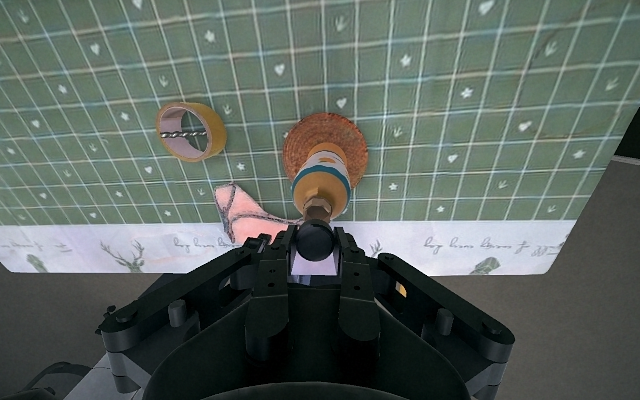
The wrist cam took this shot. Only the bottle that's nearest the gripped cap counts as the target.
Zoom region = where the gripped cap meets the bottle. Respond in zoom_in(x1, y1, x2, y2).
zoom_in(260, 180, 360, 280)
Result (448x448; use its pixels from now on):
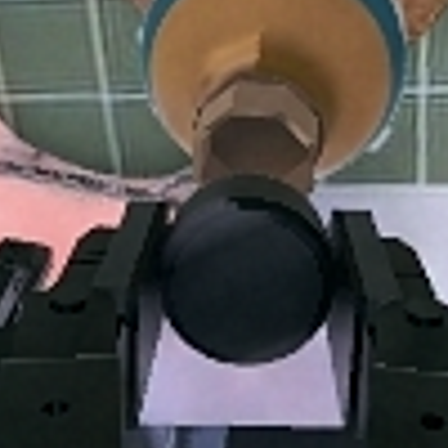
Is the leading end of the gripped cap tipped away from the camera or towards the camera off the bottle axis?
away
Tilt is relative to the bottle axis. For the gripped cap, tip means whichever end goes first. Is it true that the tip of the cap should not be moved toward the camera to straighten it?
No
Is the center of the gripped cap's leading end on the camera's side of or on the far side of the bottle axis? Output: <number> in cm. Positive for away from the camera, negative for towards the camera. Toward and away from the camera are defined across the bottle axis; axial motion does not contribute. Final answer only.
1.26
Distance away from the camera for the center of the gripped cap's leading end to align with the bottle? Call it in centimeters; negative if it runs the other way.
-1.26
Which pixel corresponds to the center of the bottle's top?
(252, 165)
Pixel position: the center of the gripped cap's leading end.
(246, 247)
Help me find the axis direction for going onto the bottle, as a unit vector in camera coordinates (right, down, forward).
[0.08, -0.42, 0.90]
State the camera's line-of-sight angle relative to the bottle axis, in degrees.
30
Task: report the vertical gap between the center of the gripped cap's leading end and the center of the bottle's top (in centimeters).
0.84
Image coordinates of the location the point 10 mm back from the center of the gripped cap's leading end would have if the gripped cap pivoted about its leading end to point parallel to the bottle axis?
(241, 281)
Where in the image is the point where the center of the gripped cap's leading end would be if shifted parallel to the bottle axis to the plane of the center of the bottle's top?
(251, 222)
